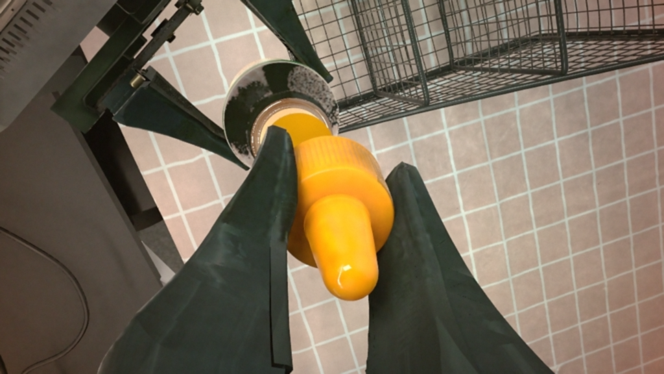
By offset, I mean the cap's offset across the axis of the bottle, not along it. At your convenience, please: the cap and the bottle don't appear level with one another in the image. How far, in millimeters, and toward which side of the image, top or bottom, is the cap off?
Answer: Toward the bottom, 5 mm
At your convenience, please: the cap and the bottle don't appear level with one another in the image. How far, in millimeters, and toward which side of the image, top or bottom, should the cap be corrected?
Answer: Toward the top, 5 mm
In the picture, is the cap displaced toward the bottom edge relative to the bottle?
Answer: Yes
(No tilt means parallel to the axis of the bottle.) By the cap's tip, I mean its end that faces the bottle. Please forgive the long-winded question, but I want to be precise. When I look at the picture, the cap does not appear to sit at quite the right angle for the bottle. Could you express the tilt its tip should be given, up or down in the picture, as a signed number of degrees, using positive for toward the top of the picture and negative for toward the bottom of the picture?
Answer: -10°
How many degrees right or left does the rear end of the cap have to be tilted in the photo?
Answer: 3° right.
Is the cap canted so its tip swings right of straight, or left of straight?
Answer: Right
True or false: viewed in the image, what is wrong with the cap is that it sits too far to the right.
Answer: True
